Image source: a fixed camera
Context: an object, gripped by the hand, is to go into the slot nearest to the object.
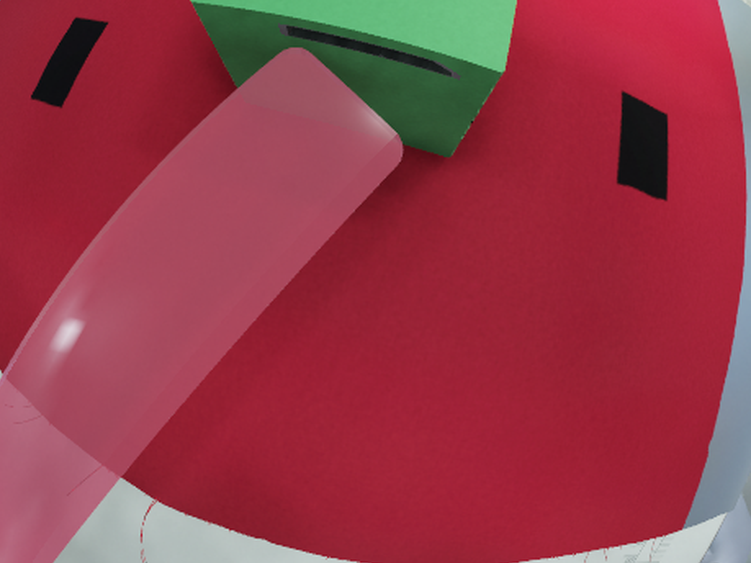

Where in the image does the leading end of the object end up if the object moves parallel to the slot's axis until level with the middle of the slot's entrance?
[363, 65]
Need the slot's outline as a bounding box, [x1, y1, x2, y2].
[286, 25, 448, 75]
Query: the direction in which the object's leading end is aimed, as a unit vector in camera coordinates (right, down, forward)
[0.64, -0.72, 0.29]
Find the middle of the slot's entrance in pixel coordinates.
[367, 48]
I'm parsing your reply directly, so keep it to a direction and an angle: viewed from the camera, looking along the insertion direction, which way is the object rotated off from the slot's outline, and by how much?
clockwise 11°
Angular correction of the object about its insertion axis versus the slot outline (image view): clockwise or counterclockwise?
counterclockwise
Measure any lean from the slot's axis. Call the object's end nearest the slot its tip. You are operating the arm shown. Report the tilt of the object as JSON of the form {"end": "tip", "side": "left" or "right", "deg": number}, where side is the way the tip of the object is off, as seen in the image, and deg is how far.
{"end": "tip", "side": "right", "deg": 26}
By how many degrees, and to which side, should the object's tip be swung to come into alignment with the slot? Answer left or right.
26 degrees, left
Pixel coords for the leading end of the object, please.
[352, 94]
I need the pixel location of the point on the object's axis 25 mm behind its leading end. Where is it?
[265, 176]
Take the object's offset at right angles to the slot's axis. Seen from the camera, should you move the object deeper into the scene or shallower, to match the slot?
Shallower
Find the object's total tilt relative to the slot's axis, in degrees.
26°
